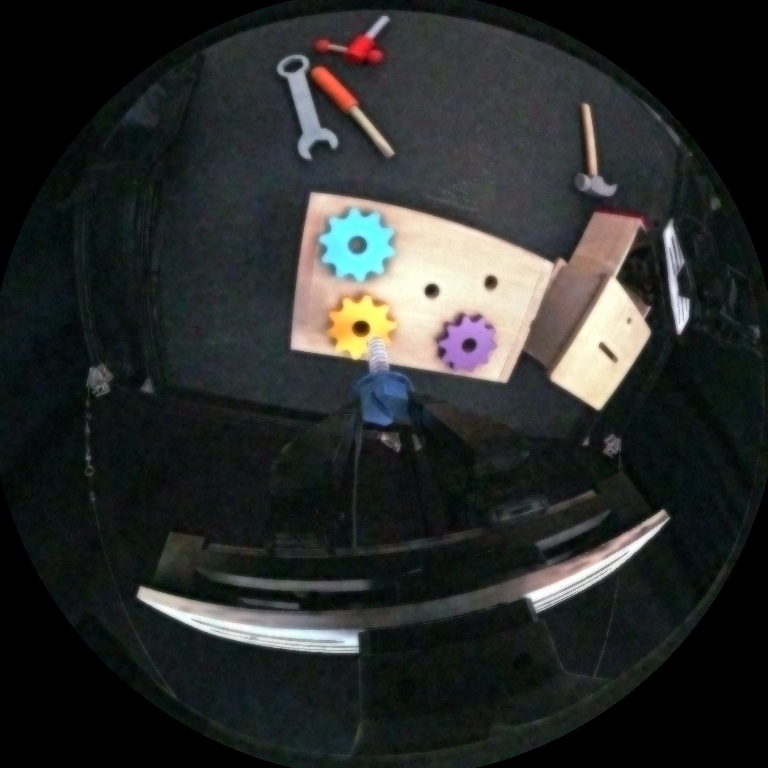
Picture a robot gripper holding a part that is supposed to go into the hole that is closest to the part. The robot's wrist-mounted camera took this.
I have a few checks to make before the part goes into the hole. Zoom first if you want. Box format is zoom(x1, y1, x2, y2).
zoom(330, 300, 430, 400)
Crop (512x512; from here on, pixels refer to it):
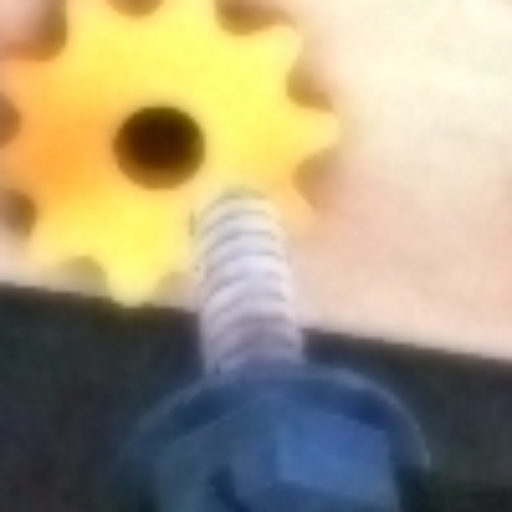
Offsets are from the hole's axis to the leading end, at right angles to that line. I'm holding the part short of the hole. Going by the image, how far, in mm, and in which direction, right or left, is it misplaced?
9.1 mm, right
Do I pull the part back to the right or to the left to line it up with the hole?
left
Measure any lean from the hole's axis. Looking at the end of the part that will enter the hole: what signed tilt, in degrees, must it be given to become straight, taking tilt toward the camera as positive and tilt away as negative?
-14°
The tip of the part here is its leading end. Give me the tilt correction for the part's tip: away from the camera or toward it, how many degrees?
Away from the camera, 14°
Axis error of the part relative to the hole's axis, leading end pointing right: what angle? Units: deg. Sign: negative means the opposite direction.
-1
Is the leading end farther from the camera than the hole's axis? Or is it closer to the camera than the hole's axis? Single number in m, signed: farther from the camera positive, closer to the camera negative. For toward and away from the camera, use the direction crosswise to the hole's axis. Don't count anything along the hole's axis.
0.0011
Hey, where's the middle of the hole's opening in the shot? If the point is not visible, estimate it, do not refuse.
[159, 149]
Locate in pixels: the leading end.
[230, 216]
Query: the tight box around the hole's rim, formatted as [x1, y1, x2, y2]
[114, 106, 204, 190]
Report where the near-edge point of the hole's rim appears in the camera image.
[156, 106]
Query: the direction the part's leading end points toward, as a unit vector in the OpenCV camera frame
[-0.10, -0.72, 0.69]
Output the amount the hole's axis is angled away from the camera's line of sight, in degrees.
21°
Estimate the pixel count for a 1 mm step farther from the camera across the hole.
6.3
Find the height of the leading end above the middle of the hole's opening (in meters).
0.0242 m
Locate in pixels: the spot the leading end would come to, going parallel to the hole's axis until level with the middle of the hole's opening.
[221, 151]
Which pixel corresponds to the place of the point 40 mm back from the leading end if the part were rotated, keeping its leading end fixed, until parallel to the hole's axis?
[249, 365]
